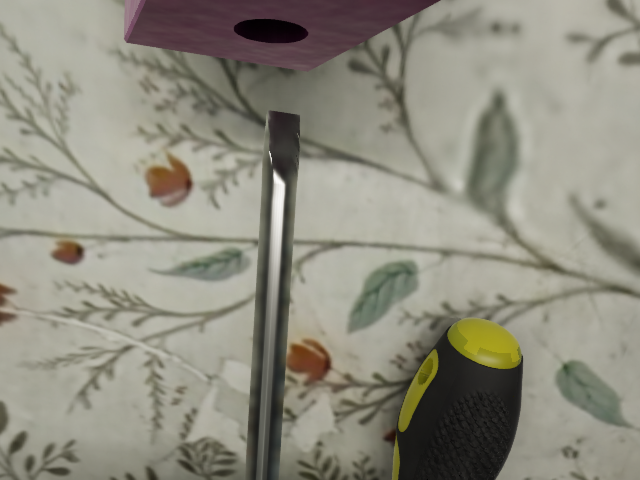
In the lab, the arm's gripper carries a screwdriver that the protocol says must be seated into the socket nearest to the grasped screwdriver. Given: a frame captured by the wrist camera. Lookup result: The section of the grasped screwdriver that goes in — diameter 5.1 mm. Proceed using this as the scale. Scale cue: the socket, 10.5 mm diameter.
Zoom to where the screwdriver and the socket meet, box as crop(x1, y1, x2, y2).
crop(90, 0, 480, 390)
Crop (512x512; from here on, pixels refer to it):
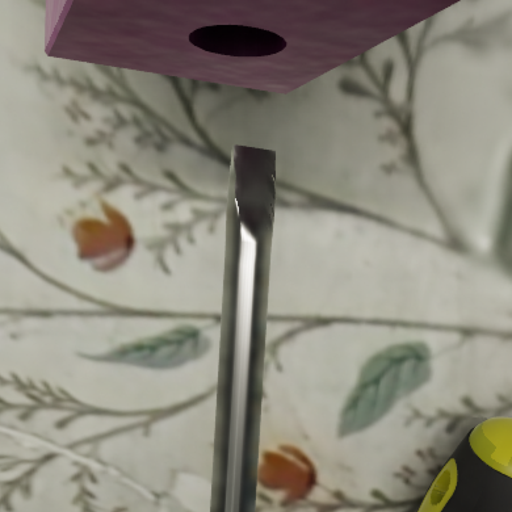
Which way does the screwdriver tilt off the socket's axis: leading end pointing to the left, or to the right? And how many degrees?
1° right
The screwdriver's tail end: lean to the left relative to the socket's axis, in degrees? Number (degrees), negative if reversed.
1
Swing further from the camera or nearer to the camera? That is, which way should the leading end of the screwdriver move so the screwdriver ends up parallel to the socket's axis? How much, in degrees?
1° nearer
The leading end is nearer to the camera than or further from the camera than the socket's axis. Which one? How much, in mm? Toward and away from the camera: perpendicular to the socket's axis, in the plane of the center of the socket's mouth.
2.1 mm nearer
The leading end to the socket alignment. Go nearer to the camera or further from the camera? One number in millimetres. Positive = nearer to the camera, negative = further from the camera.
-2.1
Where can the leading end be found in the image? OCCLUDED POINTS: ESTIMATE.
[254, 148]
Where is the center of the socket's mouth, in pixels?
[237, 41]
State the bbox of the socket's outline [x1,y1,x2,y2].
[188, 24, 286, 56]
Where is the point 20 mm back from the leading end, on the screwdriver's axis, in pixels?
[243, 338]
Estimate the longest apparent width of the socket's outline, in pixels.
98
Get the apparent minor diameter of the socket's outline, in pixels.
31
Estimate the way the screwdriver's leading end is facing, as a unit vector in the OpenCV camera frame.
[0.06, -1.00, -0.02]
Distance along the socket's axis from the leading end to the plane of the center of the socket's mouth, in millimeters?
11.6 mm
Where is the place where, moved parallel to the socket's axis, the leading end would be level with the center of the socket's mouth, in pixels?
[258, 36]
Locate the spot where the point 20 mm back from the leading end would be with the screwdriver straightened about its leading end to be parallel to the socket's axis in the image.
[247, 338]
